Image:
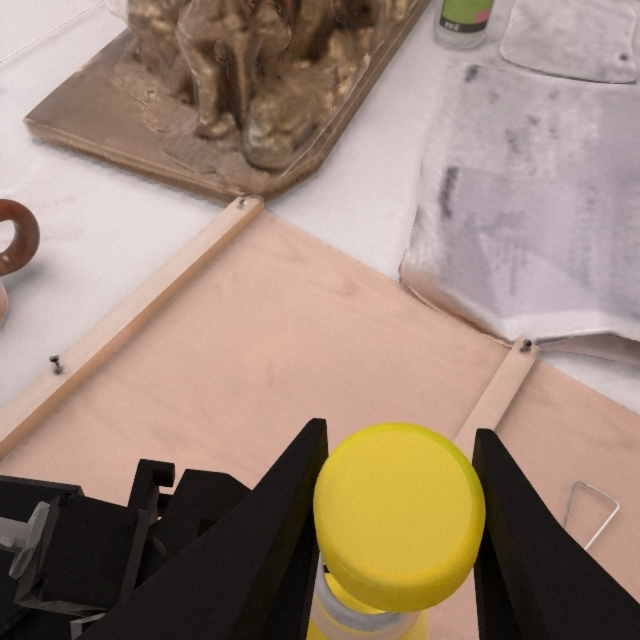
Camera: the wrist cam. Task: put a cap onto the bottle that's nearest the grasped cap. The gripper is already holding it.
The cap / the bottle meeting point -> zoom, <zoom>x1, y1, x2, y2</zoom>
<zoom>240, 370, 510, 640</zoom>
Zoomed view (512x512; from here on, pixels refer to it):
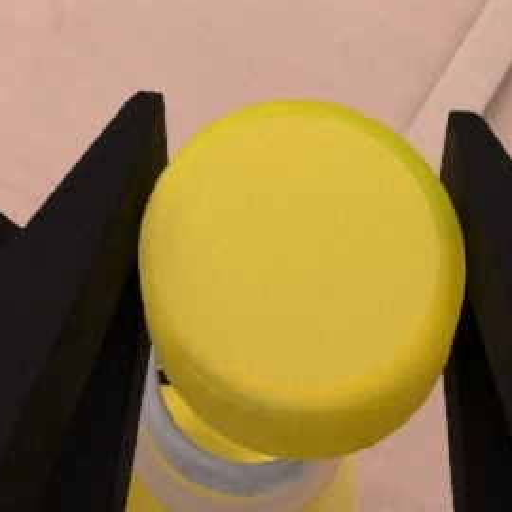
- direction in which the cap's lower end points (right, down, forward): [0.09, 0.56, 0.83]

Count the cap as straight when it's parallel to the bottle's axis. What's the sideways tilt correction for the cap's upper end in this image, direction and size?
Right, 7°

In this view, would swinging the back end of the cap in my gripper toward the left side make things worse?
Yes

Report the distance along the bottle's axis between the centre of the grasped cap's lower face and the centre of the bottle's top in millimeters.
Can't tell exactly when looking along the axis: roughly 16 to 33 mm. A look from the side would help.
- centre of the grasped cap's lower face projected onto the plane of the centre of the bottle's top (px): [266, 361]

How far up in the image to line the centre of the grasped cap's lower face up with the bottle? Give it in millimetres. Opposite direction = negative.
0
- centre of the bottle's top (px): [244, 365]
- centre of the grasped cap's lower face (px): [297, 297]
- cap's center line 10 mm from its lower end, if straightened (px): [311, 268]
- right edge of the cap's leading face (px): [450, 293]
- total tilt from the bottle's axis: 7°
